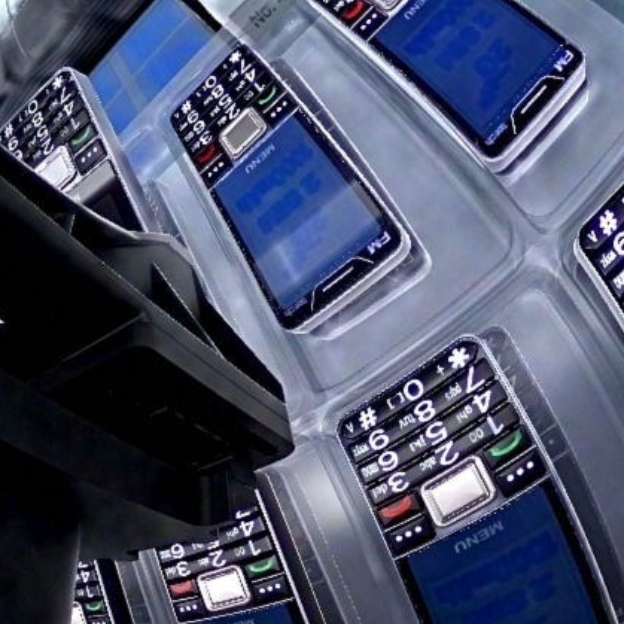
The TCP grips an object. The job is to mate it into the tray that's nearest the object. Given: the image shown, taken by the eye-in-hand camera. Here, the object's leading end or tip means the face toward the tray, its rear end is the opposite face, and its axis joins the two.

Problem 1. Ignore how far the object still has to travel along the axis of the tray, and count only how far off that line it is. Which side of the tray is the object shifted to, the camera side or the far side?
The far side, 5.6 mm.
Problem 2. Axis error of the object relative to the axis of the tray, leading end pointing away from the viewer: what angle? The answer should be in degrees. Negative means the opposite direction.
11
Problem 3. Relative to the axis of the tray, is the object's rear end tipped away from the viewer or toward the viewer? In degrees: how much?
Toward, 11 degrees
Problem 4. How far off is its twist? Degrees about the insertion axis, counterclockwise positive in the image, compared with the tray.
-4
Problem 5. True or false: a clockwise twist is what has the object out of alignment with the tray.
True
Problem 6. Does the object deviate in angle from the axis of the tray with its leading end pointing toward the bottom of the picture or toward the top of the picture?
Up
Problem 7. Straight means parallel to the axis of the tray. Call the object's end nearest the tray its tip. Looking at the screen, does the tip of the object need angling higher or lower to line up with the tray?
Lower
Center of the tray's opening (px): [142, 296]
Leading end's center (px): [94, 222]
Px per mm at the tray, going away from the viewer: 1.8
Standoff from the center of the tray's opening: 31.3 mm
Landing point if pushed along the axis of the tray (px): [149, 242]
